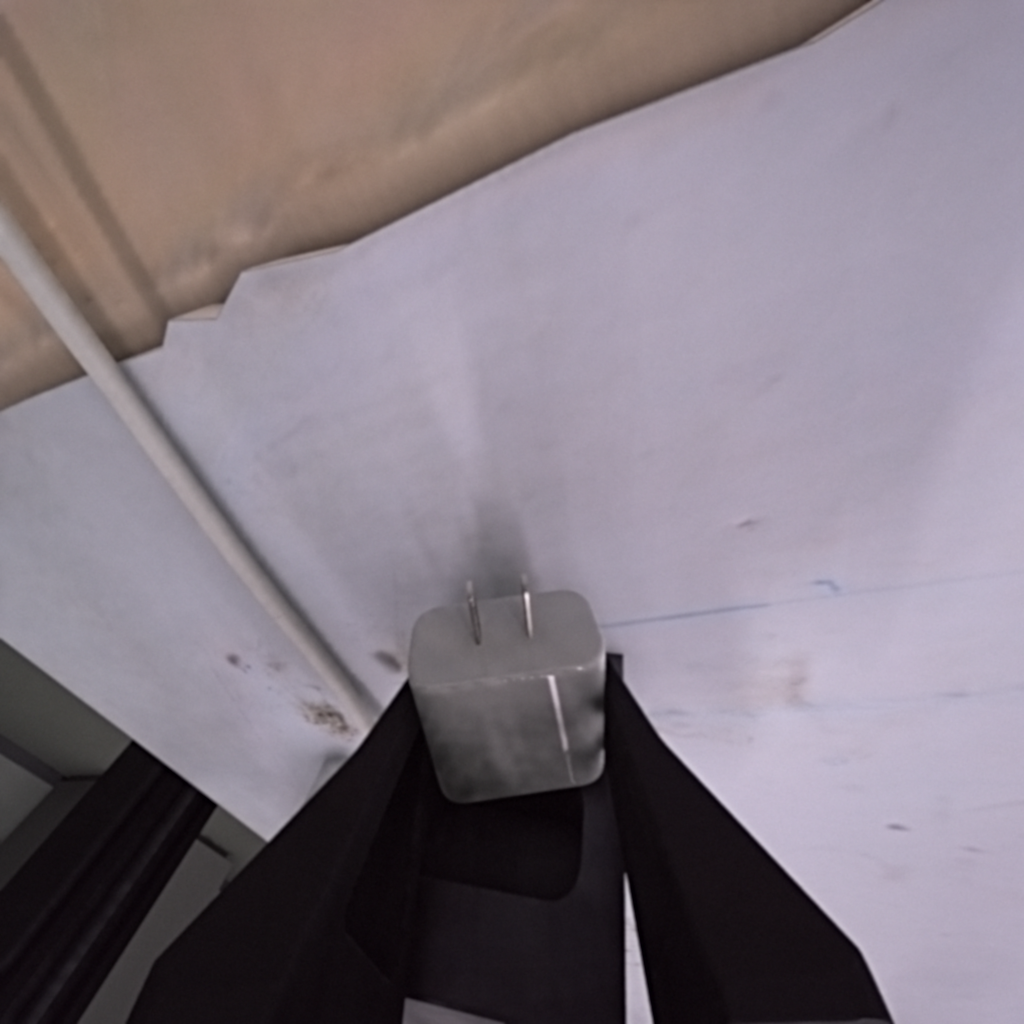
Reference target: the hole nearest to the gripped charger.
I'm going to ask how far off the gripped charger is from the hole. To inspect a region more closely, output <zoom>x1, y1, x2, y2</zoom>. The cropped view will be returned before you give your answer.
<zoom>340, 540, 800, 1000</zoom>
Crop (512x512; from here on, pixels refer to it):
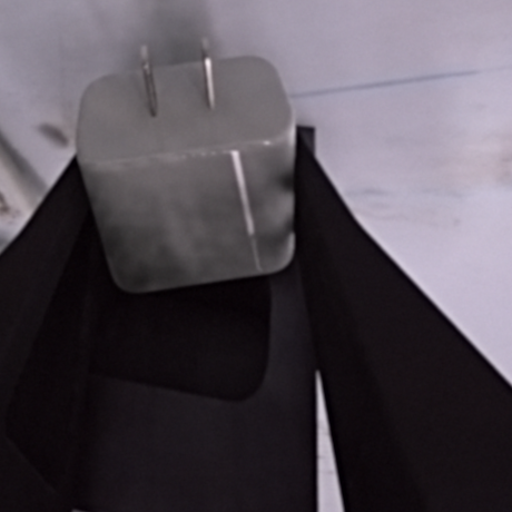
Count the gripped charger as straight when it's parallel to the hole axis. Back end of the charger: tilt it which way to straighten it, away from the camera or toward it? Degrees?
Toward the camera, 4°
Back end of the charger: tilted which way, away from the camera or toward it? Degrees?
Away from the camera, 4°
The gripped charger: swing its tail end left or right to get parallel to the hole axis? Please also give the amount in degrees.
0 degrees
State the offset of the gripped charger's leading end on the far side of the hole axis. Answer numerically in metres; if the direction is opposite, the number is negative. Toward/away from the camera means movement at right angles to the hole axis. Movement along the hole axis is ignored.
0.0149
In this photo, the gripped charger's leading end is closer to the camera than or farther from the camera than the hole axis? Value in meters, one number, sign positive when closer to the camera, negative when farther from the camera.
-0.0149
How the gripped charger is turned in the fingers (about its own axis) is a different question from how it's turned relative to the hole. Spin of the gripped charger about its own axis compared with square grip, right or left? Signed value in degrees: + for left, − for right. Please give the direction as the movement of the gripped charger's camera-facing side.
-6
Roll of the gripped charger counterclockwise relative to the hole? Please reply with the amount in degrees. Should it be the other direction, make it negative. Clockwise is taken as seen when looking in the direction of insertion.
17
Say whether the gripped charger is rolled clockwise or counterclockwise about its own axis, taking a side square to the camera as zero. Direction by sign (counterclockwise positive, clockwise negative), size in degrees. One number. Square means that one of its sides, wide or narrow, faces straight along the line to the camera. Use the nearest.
-1
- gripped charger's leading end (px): (200, 235)
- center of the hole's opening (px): (166, 309)
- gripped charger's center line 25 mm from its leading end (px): (191, 173)
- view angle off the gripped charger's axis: 33 degrees
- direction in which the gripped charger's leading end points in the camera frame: [0.09, 0.86, 0.50]
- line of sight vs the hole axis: 24 degrees
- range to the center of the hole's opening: 15.5 cm
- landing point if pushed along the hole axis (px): (201, 240)
